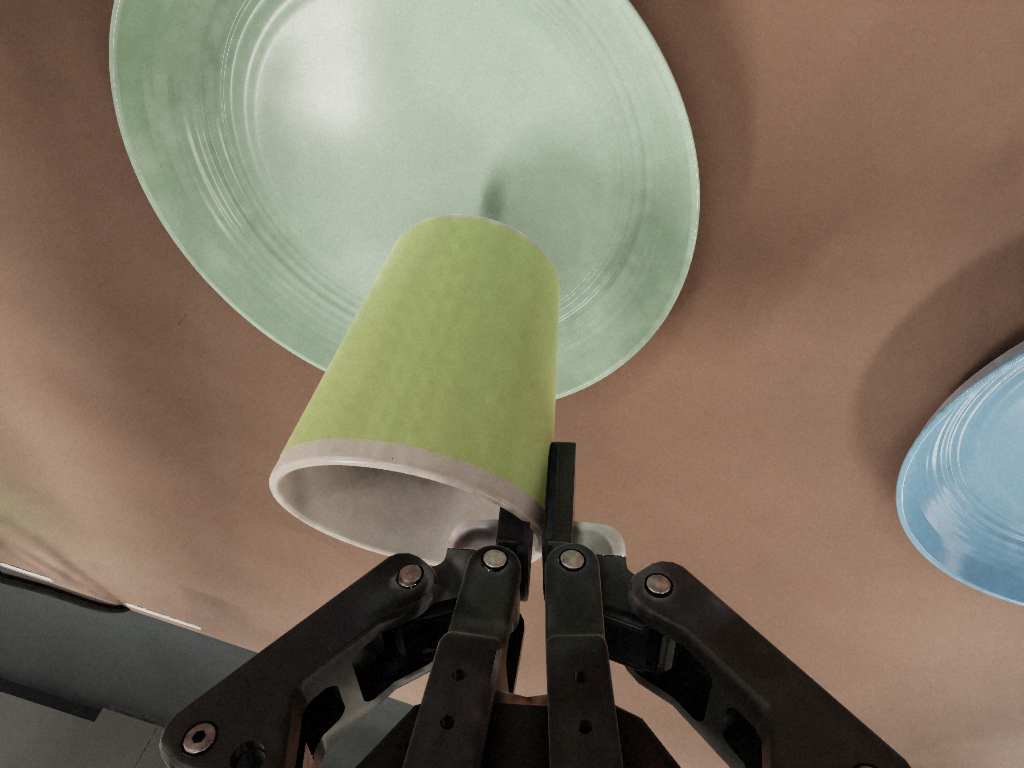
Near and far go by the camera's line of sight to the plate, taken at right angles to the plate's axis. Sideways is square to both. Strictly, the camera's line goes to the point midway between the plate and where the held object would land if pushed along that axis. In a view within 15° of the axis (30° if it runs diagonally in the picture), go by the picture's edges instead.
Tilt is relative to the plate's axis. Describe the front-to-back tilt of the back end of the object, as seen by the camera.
Leaning away from the camera
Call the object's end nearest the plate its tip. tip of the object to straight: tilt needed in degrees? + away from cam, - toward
+9°
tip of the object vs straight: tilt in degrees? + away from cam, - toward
-9°
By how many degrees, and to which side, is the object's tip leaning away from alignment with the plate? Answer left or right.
8 degrees, left
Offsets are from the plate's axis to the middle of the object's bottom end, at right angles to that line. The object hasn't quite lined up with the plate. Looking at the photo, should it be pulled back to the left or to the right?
It should be pulled back to the left.
